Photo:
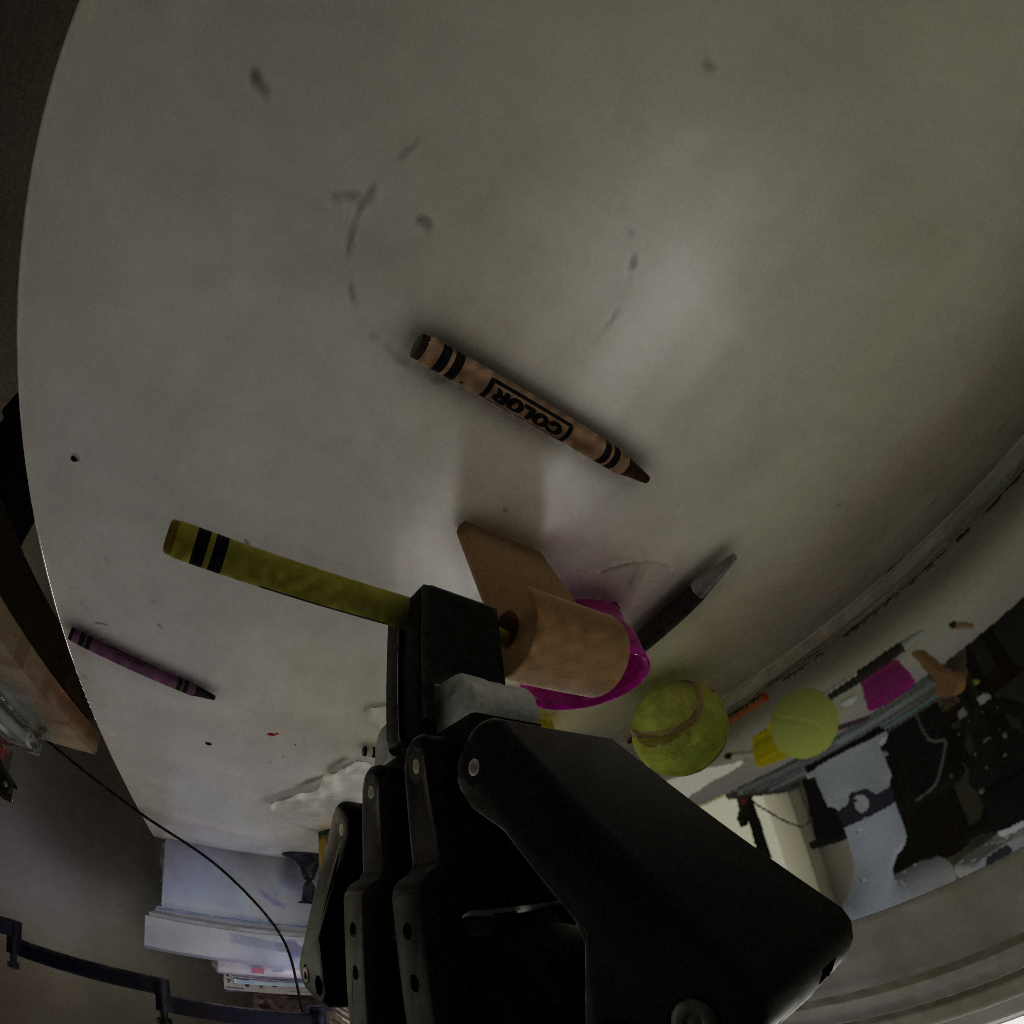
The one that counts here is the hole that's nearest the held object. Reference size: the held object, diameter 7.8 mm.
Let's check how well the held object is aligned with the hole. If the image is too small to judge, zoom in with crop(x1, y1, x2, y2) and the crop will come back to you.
crop(480, 570, 590, 680)
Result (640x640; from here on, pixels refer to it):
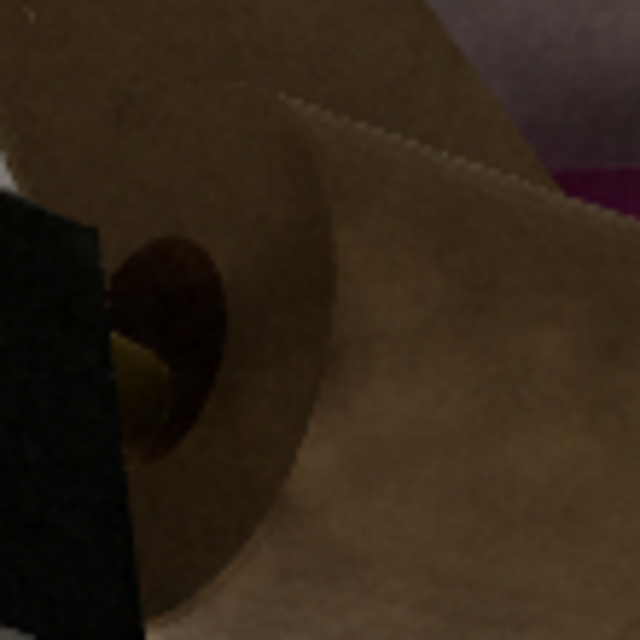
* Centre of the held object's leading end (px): [150, 404]
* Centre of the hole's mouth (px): [149, 351]
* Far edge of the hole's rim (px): [84, 334]
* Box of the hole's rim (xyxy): [77, 235, 226, 469]
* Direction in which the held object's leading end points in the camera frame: [0.78, 0.33, 0.53]
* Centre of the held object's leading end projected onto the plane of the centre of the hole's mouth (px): [167, 408]
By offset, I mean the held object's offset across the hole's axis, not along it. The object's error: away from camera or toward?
Toward the camera.
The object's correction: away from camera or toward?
Away from the camera.
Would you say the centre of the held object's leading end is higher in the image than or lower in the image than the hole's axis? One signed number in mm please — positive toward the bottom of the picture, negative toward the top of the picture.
2.3
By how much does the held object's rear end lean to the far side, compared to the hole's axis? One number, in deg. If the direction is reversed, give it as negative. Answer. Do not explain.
-1
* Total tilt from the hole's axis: 2°
